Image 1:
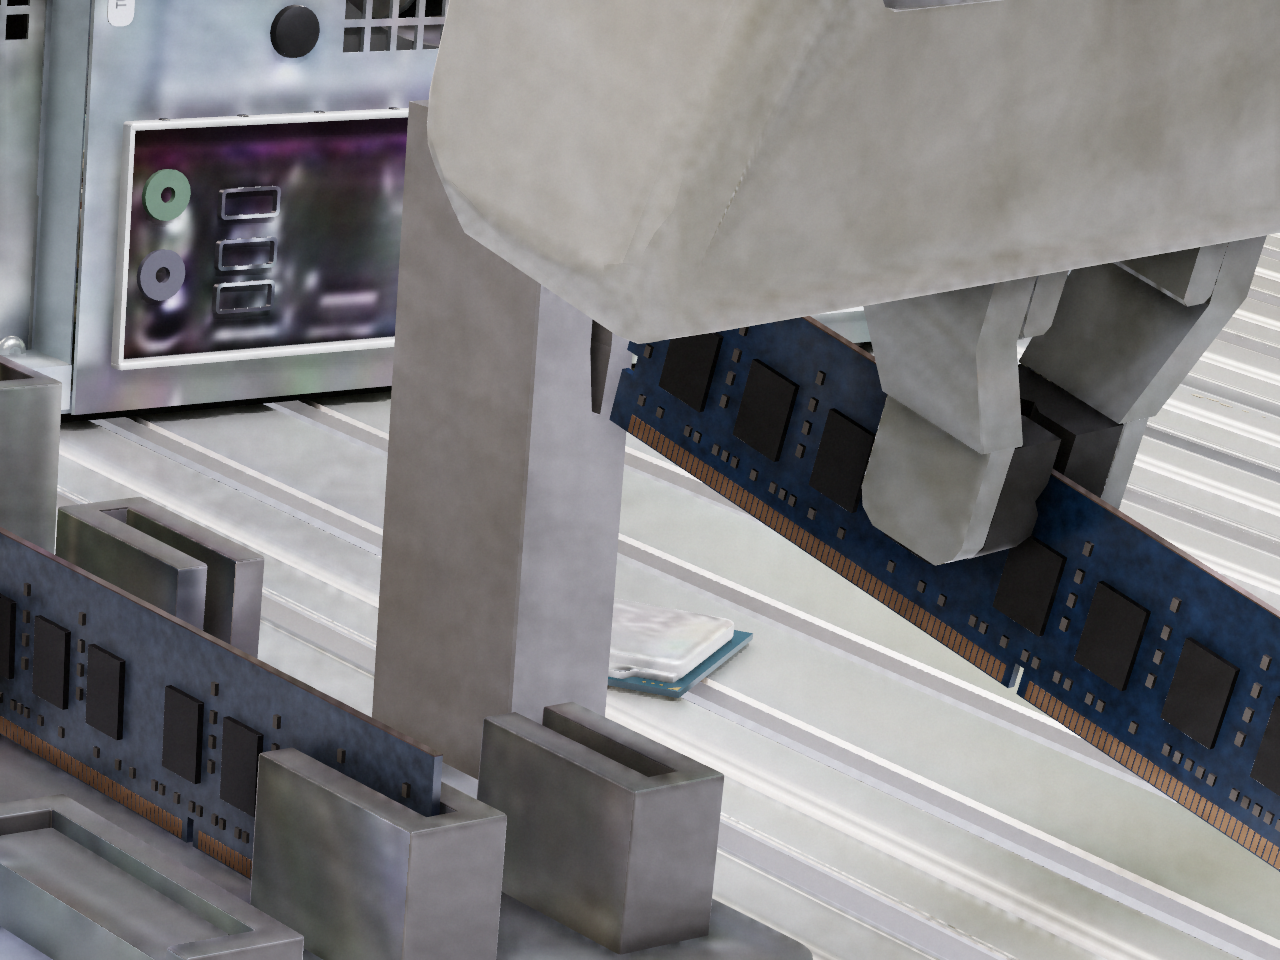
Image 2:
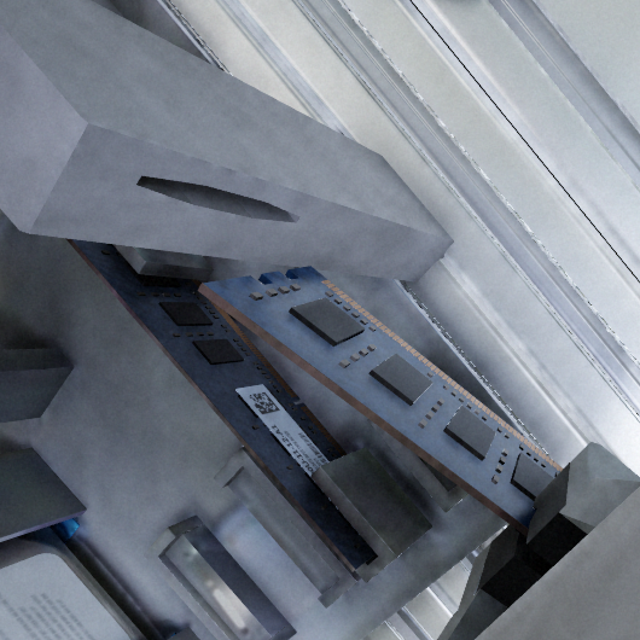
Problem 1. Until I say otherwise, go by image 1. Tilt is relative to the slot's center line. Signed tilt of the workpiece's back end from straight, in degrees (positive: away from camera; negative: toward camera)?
+10.7°
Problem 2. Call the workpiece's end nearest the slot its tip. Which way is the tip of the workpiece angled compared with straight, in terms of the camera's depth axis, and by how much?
Toward the camera, 10.7°
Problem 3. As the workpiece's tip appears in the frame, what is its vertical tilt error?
Tip tilted up
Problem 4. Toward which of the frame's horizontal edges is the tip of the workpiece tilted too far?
Toward the top edge
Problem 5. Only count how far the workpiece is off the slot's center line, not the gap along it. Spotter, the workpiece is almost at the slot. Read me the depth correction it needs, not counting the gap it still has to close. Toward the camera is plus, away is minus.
-3.9 mm
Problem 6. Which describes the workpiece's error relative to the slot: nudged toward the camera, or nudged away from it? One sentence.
It's nudged toward the camera.
